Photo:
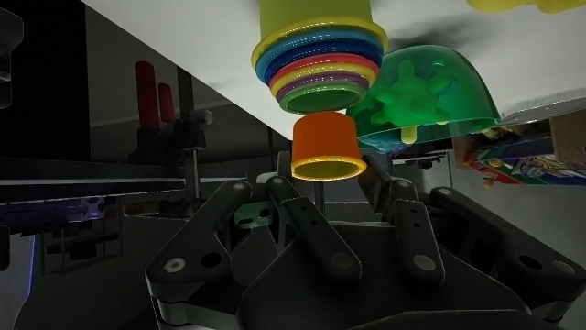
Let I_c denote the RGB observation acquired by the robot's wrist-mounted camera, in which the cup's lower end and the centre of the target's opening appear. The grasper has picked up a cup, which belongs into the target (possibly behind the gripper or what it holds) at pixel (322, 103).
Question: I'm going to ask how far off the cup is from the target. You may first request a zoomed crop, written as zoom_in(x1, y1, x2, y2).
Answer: zoom_in(290, 70, 430, 210)
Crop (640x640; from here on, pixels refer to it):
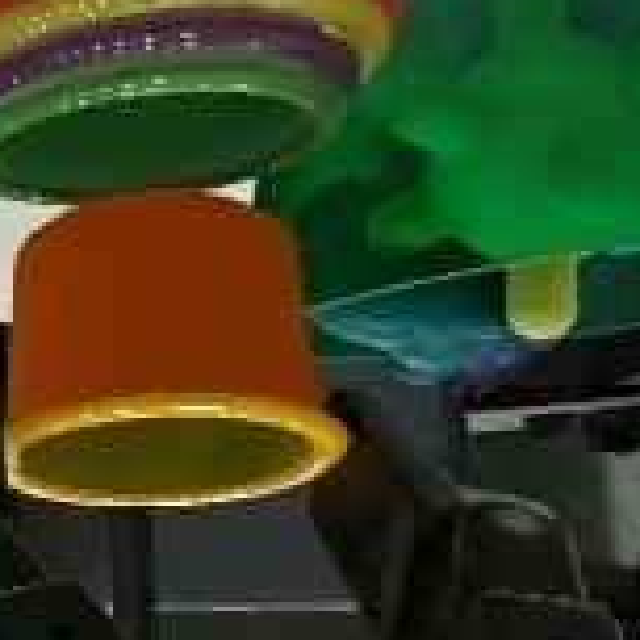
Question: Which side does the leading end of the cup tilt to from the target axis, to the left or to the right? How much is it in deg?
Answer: Right, 3 deg
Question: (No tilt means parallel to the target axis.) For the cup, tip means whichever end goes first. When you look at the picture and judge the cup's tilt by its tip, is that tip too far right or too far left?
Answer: The tip is too far right.
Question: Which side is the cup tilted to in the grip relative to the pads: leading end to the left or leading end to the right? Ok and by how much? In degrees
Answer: Left, 1 deg
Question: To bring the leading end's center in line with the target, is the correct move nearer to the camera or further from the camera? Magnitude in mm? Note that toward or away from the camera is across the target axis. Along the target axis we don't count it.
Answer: Nearer, 13 mm
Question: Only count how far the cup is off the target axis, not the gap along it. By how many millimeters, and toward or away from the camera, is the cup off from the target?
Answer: 13 mm away from the camera.
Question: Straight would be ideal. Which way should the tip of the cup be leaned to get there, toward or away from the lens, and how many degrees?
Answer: Toward the lens, 14°
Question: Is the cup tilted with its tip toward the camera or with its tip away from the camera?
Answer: It's tilted 14° with its tip away from the camera.
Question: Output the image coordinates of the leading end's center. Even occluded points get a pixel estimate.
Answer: (151, 249)
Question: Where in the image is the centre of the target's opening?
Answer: (146, 154)
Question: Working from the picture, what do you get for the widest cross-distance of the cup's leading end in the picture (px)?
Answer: 267 px
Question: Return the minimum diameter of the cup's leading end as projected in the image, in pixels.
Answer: 119 px
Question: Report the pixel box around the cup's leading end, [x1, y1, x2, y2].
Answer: [20, 183, 286, 302]
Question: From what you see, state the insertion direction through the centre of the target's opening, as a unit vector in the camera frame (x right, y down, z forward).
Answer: [-0.09, -0.99, 0.07]
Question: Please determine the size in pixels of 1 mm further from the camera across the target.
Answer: 2.1
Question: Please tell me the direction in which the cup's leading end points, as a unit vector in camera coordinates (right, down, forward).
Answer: [-0.01, -0.95, 0.30]
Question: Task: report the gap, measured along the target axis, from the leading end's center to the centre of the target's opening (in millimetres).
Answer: 11 mm
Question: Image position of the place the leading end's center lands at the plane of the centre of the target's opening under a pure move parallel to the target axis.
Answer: (144, 179)
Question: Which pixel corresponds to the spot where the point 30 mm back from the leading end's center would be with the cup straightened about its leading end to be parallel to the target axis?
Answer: (171, 447)
